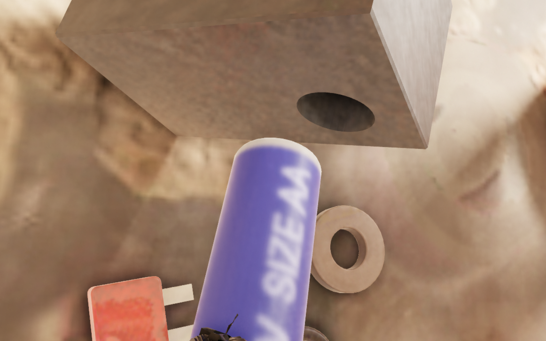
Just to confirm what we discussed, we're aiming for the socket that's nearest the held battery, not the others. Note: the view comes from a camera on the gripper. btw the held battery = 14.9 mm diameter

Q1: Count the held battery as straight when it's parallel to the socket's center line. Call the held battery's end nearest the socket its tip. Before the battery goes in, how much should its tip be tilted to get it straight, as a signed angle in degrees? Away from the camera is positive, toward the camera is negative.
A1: -17°

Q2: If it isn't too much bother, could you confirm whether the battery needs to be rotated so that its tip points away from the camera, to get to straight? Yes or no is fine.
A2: No

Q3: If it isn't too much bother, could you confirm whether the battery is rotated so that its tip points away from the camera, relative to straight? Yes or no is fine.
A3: Yes

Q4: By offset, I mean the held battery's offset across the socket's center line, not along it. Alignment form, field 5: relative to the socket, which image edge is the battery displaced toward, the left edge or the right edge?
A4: Left edge

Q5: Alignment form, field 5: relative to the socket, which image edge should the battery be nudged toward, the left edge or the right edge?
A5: Right edge

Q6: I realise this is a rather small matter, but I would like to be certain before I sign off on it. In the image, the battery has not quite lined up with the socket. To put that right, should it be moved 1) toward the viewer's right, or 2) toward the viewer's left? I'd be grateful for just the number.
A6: 1

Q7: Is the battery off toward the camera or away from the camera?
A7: toward the camera

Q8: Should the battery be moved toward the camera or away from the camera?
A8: away from the camera

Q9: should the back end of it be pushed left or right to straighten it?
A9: left

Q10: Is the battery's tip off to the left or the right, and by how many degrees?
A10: The left, 5°

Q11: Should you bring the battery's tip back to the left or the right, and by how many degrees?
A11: The right, 5°
